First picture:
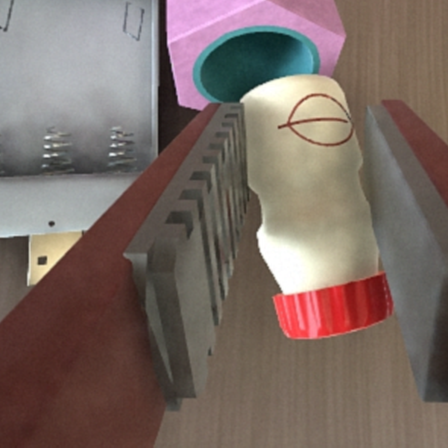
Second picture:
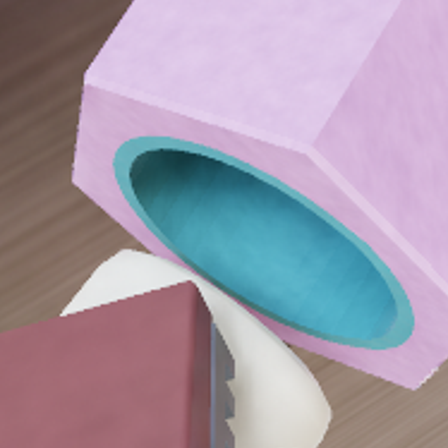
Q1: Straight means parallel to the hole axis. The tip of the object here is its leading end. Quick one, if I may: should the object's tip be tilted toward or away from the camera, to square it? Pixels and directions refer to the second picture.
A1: Away
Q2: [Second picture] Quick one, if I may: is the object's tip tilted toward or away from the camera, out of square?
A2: Toward
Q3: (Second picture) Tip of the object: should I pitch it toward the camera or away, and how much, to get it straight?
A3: Away, 7.5°
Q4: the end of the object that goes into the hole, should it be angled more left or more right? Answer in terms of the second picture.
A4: left
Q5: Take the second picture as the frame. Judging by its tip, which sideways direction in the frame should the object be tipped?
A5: Left
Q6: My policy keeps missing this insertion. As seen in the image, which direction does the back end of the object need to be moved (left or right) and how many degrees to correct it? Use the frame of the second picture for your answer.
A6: Right, 6.3 degrees
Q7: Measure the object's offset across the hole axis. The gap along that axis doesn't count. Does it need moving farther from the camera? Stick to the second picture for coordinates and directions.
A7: No.
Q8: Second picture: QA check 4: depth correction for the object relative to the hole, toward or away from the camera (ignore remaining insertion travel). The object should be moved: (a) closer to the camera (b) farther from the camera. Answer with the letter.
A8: a
